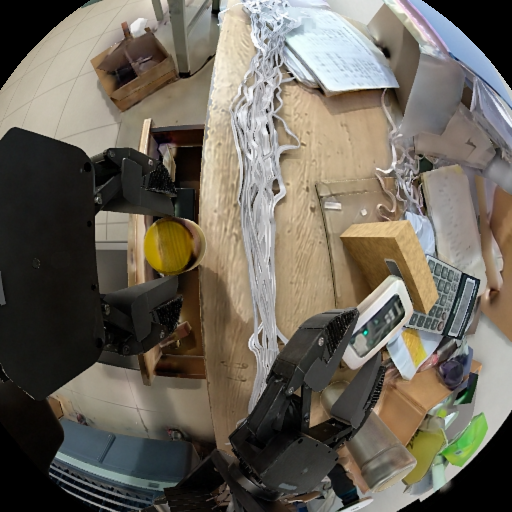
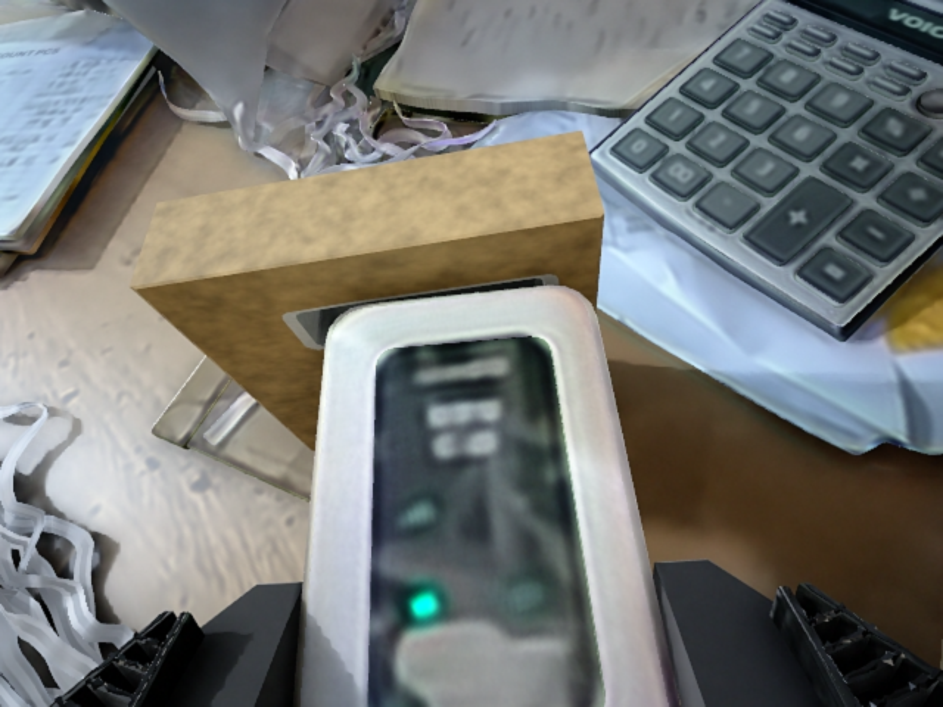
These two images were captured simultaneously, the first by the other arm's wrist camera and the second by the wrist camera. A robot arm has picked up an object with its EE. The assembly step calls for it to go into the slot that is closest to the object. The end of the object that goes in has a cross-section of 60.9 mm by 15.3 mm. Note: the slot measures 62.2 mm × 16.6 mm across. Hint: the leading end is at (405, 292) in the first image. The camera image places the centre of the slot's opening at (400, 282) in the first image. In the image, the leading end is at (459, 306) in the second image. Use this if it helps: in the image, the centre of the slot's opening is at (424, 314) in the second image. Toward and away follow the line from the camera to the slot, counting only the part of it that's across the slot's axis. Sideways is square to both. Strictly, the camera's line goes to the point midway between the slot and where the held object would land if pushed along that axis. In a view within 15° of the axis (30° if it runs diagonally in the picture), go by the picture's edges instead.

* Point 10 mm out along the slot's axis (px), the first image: (395, 289)
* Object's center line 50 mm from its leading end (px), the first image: (374, 324)
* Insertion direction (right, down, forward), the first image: [0.77, -0.64, 0.05]
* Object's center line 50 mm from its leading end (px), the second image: (471, 523)
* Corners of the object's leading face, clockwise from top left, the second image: (346, 302), (567, 277), (564, 311), (363, 333)
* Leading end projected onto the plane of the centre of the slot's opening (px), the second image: (458, 293)
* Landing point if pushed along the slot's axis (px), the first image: (407, 290)
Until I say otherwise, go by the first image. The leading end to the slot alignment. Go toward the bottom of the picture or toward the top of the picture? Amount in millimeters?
Up, 11.5 mm
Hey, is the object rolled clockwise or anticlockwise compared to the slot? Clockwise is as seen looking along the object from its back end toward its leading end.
Clockwise
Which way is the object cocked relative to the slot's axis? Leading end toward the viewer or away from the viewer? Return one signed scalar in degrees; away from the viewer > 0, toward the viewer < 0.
-1.4
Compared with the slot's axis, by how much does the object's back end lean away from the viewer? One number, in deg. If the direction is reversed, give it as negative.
1.4
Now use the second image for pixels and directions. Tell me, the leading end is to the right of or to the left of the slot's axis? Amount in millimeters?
Right, 8.7 mm
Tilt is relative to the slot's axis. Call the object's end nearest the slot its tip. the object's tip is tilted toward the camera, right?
yes
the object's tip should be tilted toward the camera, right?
no
